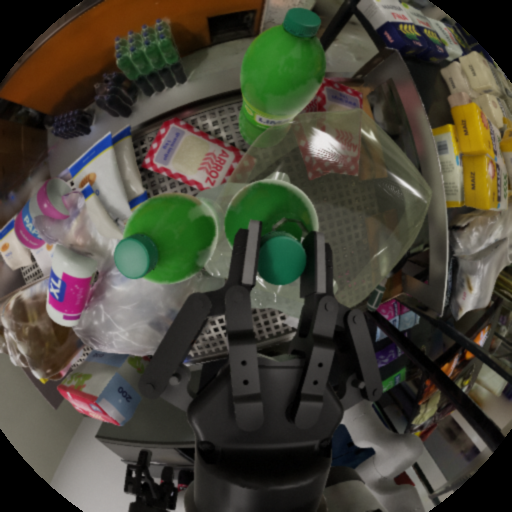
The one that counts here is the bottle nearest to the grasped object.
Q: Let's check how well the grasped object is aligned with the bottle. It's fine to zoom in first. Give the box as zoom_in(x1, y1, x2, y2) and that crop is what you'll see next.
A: zoom_in(220, 200, 350, 330)
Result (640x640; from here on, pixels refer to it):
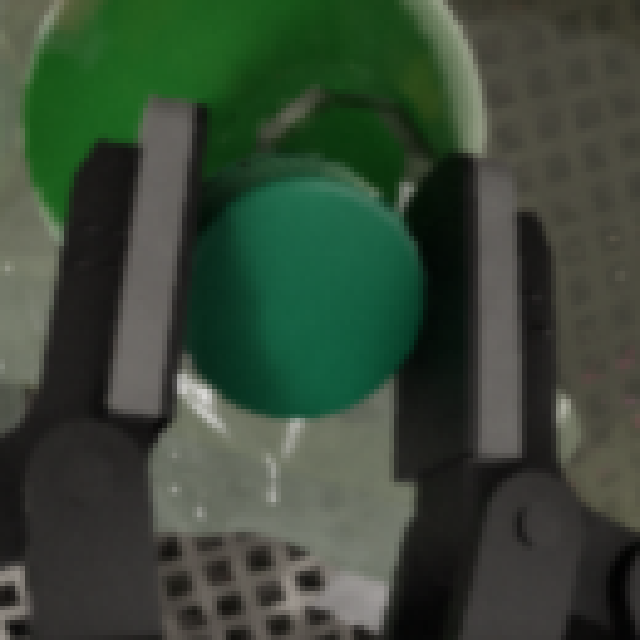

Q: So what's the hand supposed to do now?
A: Move the grasped object 1.06 cm right and 1.00 cm toward the top of the picture. Then push it straight on.

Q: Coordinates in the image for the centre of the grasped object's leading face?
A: [281, 268]

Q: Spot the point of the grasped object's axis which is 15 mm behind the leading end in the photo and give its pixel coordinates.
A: [303, 301]

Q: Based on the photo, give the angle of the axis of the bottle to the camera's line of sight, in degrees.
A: 17°

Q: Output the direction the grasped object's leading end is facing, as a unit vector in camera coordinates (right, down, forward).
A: [-0.07, -0.26, 0.96]

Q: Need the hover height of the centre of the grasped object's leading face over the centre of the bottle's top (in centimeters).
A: 0.49 cm

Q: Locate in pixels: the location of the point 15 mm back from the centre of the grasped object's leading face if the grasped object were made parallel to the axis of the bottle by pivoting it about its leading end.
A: [305, 297]

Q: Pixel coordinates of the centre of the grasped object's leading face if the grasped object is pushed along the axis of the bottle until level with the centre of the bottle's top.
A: [275, 260]
